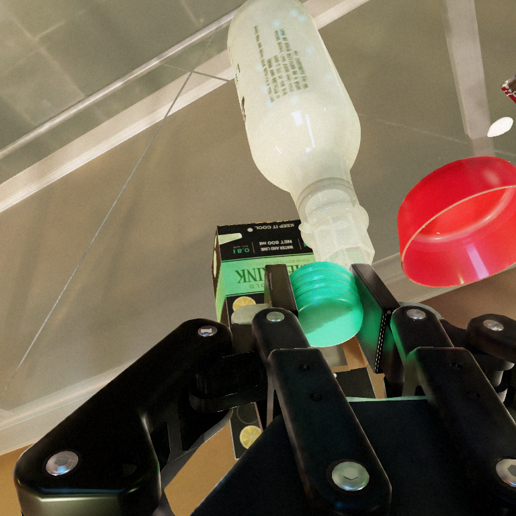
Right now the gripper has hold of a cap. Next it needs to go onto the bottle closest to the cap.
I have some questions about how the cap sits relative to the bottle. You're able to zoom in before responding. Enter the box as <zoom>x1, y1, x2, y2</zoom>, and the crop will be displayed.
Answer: <zoom>180, 210, 400, 430</zoom>
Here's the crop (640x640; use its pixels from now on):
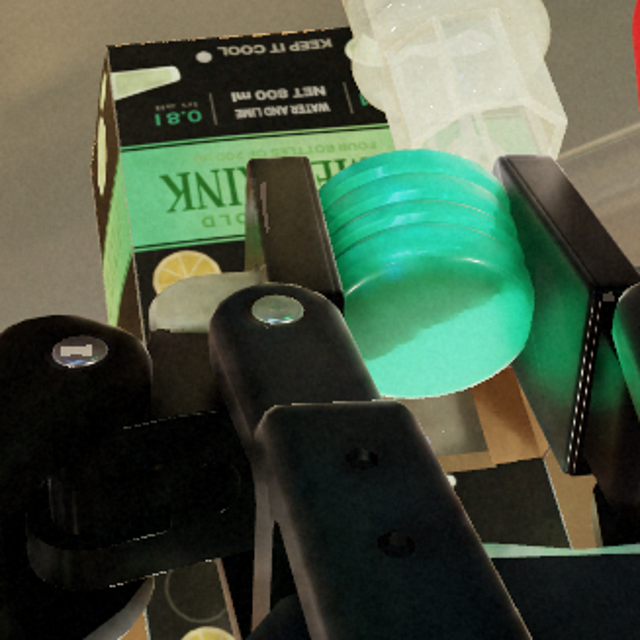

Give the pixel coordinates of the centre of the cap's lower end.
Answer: (404, 222)

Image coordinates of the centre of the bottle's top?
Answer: (485, 151)

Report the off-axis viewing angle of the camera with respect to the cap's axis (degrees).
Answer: 46 degrees

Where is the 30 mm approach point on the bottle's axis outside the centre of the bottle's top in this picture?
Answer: (559, 372)

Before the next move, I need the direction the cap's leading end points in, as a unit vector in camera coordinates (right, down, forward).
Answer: [-0.04, -0.67, 0.75]

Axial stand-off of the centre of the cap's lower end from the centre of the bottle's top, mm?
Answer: 4.3 mm

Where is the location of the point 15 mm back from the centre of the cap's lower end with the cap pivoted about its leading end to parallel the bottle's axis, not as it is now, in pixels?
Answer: (434, 329)

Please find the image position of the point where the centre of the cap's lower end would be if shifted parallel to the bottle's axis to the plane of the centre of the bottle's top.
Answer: (396, 194)

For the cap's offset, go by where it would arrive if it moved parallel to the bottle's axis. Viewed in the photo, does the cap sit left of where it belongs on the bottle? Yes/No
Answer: Yes

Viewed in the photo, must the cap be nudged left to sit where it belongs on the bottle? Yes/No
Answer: No

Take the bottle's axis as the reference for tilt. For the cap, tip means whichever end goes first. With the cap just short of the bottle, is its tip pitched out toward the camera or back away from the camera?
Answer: Back away from the camera

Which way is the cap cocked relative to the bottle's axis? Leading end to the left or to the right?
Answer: right

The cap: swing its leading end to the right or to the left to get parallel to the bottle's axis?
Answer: left

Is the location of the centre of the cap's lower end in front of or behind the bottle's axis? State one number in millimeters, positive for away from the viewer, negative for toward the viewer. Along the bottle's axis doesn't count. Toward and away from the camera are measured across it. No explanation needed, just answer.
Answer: 3.3

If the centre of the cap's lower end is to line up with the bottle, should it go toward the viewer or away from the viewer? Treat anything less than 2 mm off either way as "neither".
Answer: toward
